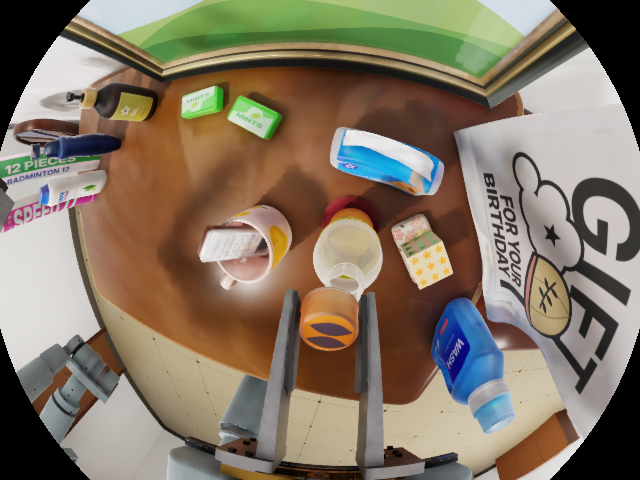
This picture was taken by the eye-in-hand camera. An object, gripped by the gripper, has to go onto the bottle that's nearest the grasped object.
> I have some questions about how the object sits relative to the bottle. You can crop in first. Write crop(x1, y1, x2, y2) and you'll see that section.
crop(260, 240, 400, 380)
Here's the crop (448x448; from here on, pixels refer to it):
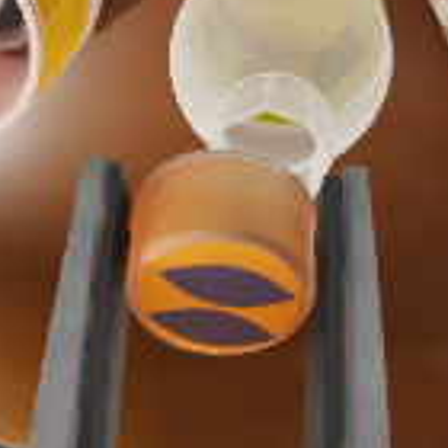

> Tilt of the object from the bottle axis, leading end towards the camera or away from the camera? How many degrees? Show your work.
If it were straight, the object would be seen about 36° from end-on
It's seen about 41° from end-on
Its tail end leans 41 - 36 = 5° away from the camera, so its leading end points towards the camera
So: towards, 5 deg

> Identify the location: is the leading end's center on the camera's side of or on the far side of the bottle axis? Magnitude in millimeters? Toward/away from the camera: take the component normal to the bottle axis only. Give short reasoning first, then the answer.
Leading end at [224, 221], bottle at [268, 162]
Gap along the axis ≈ 32.0 mm
Pushed straight on, it lands at [240, 138]
Its miss has a component of 19.7 px towards the camera
Scale that way ≈ 3.87 px/mm
Offset = 19.7 / 3.87 = 5.1 mm
So: camera's side, 5.1 mm

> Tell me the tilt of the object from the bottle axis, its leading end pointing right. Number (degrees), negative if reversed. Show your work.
Leading end at [224, 221]
10 mm back along its center line: [221, 258]
If it were straight, that would be at [217, 253]
The difference has a component of 5.2 px right
At about 5.81 px/mm, that's 5.2 / 5.81 = 0.9 mm
Its tail end leans asin(0.9 / 10) = 5° that way, so its leading end points left
So: -5

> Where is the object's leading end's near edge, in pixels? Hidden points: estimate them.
[235, 147]

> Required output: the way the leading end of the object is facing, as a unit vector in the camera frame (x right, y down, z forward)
[0.07, -0.41, 0.91]

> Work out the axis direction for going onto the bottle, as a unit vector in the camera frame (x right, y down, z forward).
[0.15, -0.31, 0.94]

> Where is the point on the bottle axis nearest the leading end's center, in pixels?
[257, 248]
